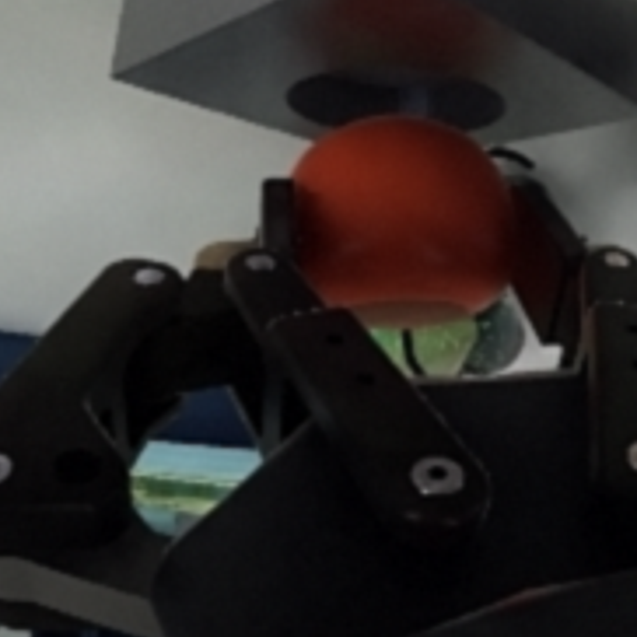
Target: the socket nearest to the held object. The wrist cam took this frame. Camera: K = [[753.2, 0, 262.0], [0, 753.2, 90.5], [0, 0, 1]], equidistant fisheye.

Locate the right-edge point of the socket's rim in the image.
(506, 111)

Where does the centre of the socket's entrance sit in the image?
(395, 107)

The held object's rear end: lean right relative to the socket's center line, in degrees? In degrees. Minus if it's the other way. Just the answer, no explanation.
5.3

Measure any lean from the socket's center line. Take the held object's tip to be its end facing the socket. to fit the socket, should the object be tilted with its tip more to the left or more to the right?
right

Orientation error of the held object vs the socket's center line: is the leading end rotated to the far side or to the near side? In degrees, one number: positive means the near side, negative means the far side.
-11.0

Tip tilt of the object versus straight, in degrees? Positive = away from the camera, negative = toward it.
+11.0°

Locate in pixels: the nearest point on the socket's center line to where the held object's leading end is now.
(394, 143)

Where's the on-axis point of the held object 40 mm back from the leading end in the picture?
(397, 300)

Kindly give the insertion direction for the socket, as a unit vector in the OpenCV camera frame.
[0.10, -0.94, 0.32]

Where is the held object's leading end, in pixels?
(391, 143)

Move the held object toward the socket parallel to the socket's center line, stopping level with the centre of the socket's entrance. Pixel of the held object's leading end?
(393, 106)

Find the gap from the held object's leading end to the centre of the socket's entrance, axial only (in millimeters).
9.5 mm
